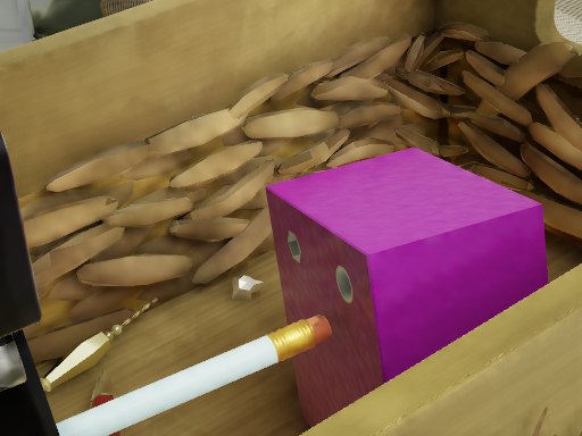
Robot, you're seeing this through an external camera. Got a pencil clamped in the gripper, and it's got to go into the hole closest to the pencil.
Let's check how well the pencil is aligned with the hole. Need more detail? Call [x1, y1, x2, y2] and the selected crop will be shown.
[220, 230, 380, 390]
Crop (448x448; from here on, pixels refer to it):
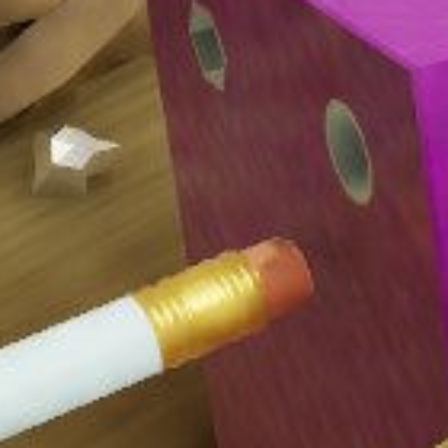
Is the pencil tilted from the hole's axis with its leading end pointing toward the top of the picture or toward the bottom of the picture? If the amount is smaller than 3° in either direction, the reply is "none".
up
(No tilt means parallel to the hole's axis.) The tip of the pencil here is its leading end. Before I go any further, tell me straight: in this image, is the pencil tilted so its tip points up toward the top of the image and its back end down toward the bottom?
Yes
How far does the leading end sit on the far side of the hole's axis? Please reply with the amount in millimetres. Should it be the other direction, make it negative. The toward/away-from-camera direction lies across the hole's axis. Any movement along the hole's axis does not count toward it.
4.9
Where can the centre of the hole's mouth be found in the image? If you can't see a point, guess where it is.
[348, 151]
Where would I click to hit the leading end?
[298, 267]
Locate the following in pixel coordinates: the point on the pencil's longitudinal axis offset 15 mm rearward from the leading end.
[152, 330]
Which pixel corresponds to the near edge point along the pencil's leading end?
[309, 264]
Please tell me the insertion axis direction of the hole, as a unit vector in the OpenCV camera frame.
[0.92, -0.25, 0.31]
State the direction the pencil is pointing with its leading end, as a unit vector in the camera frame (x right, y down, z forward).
[0.88, -0.34, 0.33]
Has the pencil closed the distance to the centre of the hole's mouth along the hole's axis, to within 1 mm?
no
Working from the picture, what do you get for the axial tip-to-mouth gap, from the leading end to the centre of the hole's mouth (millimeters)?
6.2
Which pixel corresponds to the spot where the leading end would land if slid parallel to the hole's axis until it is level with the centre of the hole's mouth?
[359, 248]
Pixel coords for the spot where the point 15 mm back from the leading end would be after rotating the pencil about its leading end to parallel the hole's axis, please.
[146, 314]
